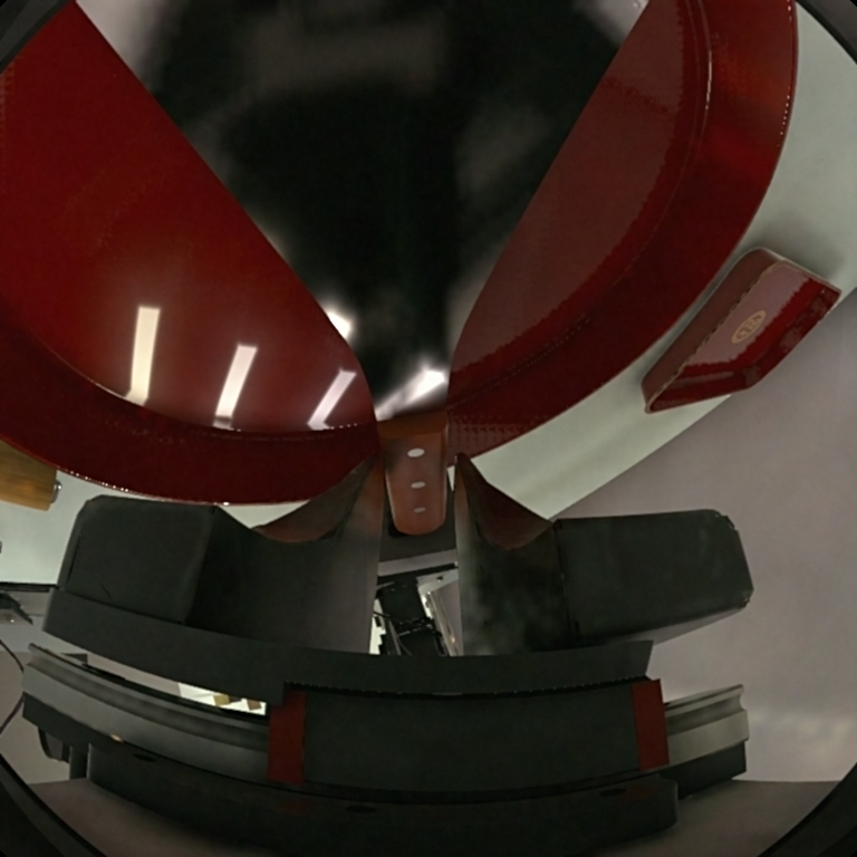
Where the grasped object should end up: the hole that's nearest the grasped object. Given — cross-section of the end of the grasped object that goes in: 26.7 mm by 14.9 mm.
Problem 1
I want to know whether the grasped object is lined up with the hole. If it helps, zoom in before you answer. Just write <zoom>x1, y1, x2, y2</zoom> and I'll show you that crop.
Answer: <zoom>330, 430, 480, 580</zoom>
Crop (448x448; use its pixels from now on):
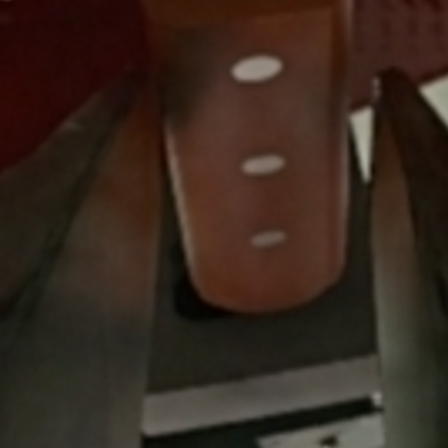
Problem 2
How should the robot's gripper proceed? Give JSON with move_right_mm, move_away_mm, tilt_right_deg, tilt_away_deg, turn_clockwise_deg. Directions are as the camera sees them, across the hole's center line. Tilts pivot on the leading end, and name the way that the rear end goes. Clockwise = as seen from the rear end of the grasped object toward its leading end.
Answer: {"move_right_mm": -4.7, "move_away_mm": 3.4, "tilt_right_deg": 1, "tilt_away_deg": 0, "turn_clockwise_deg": -2}
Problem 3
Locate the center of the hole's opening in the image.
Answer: (241, 270)
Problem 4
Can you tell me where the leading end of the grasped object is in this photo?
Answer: (267, 272)
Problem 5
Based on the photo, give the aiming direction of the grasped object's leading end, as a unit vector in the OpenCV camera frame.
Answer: [0.00, 0.49, 0.87]
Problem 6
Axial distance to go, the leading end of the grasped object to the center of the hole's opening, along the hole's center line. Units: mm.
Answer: 8.8 mm
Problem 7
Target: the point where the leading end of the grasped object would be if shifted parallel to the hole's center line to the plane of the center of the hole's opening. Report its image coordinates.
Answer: (267, 285)
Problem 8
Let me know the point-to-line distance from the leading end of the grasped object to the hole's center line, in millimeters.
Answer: 5.8
